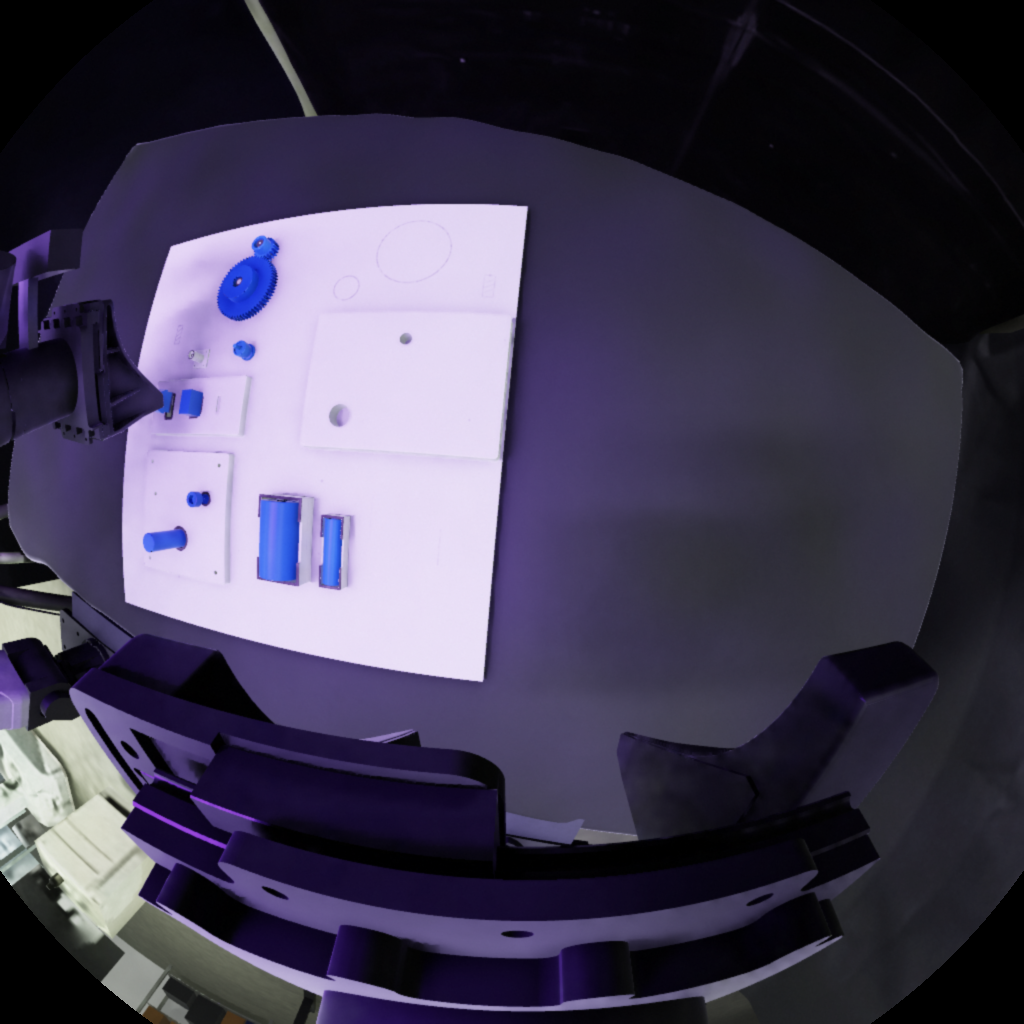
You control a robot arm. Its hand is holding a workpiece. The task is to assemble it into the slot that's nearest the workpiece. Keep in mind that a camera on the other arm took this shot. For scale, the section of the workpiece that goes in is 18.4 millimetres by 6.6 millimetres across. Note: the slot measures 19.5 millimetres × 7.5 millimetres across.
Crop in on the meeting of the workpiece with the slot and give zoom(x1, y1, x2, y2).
zoom(120, 340, 220, 440)
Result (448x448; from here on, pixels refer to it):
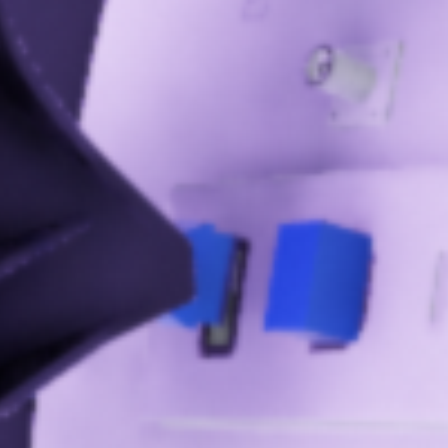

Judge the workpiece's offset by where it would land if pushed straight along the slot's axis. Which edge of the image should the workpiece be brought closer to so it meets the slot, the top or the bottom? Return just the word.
bottom

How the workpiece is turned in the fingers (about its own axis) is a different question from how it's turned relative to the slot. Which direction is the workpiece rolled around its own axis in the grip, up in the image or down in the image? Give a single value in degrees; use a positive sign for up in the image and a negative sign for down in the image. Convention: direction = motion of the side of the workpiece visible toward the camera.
0

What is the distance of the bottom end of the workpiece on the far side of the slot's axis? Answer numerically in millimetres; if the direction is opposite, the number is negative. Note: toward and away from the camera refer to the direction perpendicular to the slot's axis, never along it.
-0.1

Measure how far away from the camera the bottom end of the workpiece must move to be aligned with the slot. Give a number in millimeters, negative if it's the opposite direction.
0.1

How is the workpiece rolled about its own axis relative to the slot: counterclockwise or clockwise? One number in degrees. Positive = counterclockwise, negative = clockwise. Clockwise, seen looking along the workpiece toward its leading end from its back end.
-7
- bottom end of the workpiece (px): (222, 279)
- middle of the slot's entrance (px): (223, 297)
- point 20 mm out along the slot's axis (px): (157, 282)
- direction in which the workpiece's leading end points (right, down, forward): [0.03, -0.11, 0.99]
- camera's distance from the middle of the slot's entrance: 44.0 cm
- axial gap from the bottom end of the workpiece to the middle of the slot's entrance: 1.6 mm
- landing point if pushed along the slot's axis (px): (227, 280)
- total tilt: 4°
